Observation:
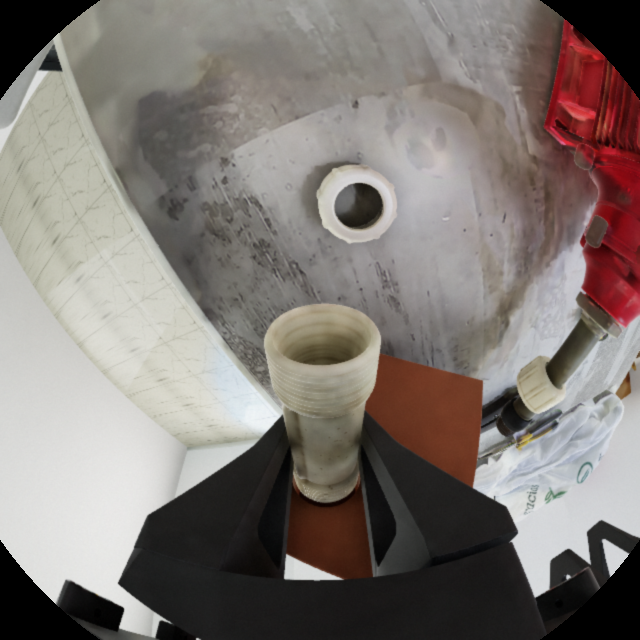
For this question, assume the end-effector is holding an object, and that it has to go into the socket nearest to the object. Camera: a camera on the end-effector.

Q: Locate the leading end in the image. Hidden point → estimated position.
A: (326, 475)
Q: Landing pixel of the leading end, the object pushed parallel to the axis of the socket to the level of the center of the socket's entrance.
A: (326, 476)
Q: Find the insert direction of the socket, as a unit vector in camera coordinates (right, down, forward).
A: [0.04, 0.81, 0.59]
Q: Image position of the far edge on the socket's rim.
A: (324, 446)
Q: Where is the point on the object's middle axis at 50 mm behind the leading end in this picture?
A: (324, 417)
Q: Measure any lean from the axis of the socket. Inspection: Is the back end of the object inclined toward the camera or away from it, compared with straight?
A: The back end is inclined 3° away from the camera.
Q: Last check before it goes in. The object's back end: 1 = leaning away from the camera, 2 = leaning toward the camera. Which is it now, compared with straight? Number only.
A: 1
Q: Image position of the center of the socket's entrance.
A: (326, 475)
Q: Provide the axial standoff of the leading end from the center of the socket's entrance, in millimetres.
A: 1.0 mm
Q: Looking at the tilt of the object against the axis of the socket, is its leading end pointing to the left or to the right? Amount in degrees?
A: left, 1 degree
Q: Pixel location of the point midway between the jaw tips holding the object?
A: (325, 421)
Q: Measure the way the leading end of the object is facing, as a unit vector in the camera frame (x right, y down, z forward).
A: [0.03, 0.84, 0.54]
